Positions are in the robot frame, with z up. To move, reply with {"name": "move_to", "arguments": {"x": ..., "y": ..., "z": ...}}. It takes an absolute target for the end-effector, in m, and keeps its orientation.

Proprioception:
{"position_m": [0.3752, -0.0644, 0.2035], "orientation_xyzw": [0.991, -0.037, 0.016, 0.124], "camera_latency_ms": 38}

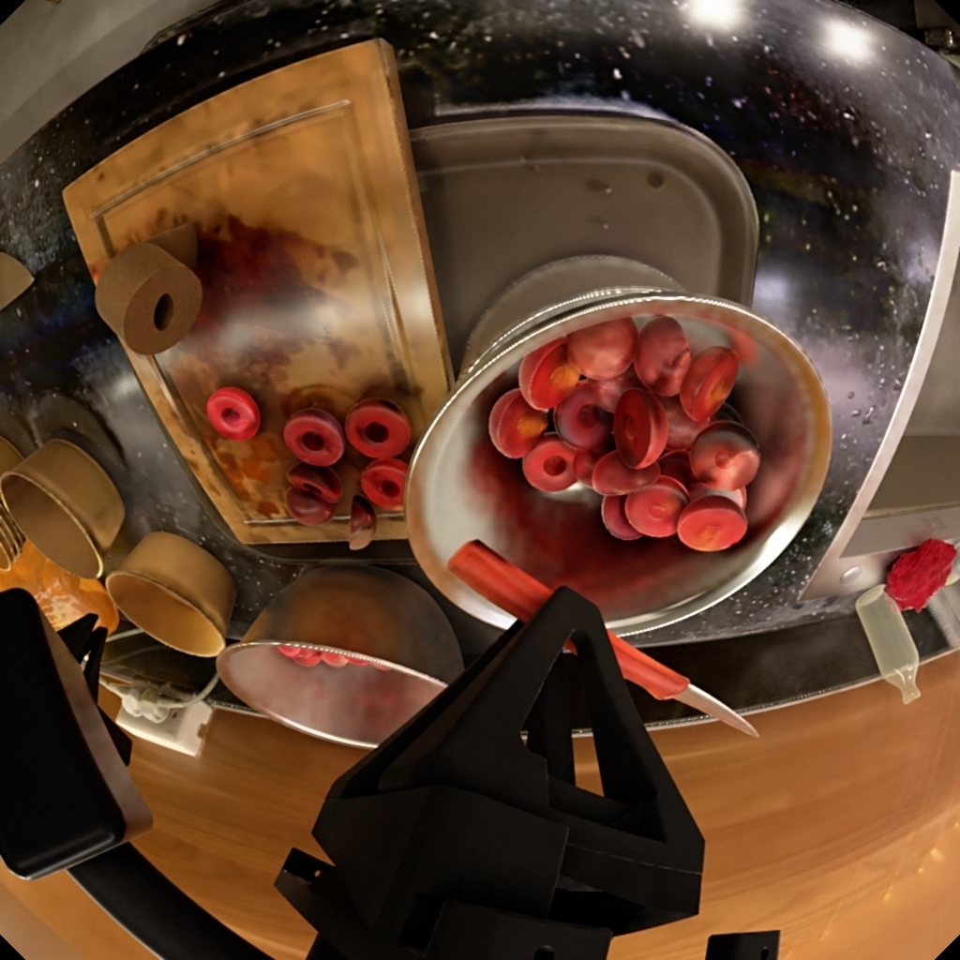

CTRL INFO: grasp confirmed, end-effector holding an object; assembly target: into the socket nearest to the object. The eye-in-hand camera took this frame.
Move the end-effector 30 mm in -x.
{"name": "move_to", "arguments": {"x": 0.3452, "y": -0.0644, "z": 0.2035}}
